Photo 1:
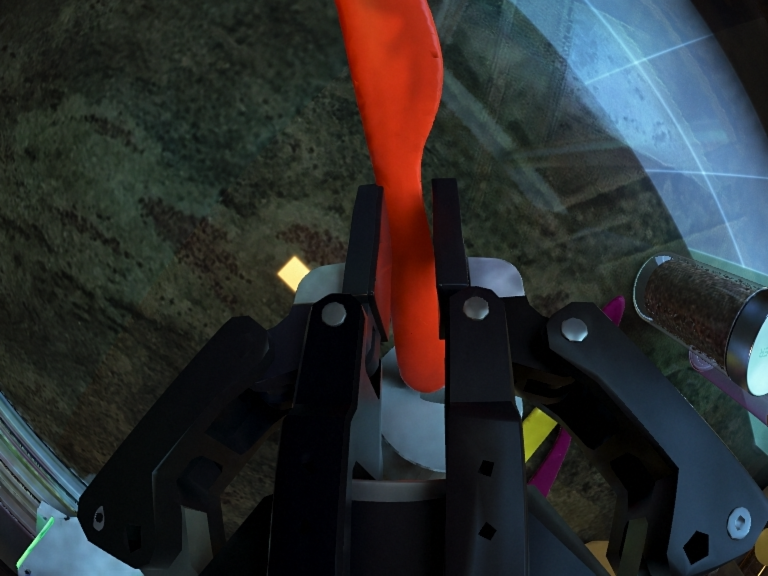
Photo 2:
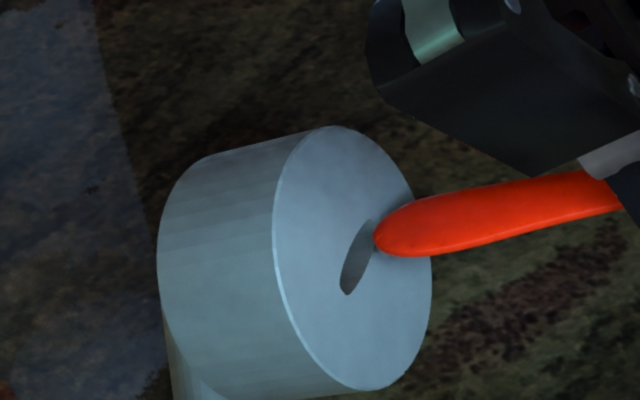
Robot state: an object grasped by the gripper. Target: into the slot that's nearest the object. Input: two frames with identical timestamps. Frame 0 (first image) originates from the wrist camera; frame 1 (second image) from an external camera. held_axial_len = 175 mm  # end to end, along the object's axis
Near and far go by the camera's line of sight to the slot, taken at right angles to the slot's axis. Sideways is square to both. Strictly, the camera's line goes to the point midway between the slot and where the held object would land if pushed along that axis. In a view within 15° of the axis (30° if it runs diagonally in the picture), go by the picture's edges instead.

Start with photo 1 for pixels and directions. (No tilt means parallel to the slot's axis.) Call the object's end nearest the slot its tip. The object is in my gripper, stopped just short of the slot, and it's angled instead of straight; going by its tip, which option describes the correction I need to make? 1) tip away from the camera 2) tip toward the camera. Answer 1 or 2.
1
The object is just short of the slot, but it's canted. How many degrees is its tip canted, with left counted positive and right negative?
-17°
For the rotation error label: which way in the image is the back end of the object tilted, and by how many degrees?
Left, 17°
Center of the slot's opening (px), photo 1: (448, 395)
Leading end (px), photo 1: (428, 391)
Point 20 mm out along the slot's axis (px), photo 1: (460, 370)
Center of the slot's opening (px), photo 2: (358, 256)
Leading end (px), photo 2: (372, 236)
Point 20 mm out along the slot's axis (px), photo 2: (429, 243)
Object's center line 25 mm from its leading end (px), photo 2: (472, 216)
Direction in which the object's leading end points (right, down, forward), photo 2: [-0.93, 0.19, 0.32]
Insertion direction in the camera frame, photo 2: [-0.79, 0.17, 0.59]
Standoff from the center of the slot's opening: 0 mm
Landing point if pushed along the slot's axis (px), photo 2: (372, 236)
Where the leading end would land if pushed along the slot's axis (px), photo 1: (428, 392)
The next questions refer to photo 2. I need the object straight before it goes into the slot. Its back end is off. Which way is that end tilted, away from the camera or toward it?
Away from the camera.
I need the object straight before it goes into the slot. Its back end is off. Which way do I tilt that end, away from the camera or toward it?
Toward the camera.
